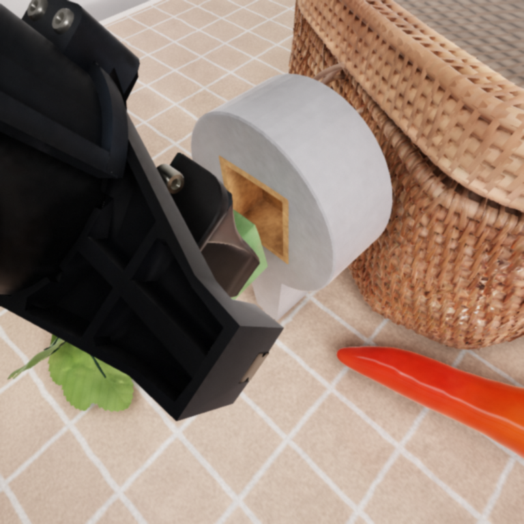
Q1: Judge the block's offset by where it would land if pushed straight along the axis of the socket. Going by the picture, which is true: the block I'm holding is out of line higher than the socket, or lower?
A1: lower
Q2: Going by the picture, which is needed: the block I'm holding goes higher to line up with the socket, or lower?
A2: higher
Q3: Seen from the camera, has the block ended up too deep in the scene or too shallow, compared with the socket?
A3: Too deep
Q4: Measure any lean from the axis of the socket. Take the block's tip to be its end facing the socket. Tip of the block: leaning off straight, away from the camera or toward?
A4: Toward
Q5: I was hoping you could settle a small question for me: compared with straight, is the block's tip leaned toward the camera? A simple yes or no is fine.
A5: Yes
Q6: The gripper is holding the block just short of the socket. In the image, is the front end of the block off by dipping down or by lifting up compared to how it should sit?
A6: up
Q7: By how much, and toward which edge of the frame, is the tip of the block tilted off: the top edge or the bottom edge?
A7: 7° toward the top edge
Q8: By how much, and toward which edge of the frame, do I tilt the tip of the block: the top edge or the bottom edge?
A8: 7° toward the bottom edge
